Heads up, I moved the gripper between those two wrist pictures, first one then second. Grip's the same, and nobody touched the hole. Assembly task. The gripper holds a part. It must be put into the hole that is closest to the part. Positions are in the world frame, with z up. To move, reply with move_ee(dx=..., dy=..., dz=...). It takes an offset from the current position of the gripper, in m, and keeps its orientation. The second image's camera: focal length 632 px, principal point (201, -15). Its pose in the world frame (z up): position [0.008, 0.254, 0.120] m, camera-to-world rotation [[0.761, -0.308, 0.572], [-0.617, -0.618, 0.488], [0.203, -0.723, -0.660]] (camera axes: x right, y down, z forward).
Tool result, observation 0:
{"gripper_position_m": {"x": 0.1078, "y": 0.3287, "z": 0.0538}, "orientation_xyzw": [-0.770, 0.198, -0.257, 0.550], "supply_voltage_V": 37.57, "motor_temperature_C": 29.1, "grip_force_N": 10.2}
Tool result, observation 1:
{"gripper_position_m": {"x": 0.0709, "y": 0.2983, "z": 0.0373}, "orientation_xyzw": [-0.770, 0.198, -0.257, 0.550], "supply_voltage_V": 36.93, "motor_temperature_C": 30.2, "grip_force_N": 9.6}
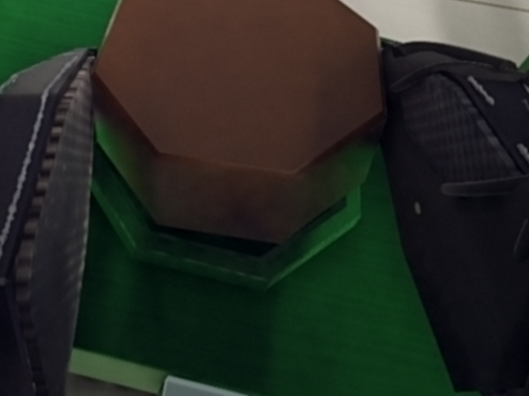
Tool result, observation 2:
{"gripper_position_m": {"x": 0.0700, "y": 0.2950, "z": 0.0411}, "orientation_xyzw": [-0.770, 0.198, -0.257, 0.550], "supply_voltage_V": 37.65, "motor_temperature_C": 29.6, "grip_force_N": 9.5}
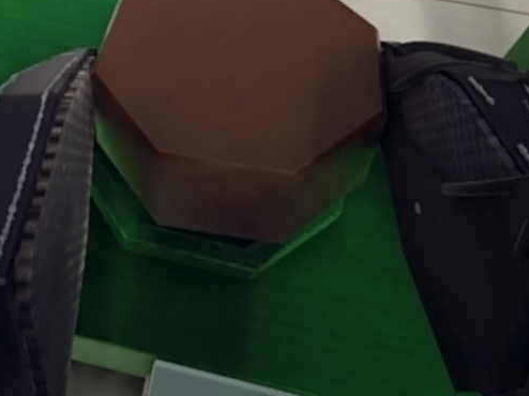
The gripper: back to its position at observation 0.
move_ee(dx=0.0378, dy=0.0337, dz=0.0127)
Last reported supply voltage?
37.65 V
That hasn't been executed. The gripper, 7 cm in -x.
move_ee(dx=-0.0700, dy=0.0000, dz=0.0000)
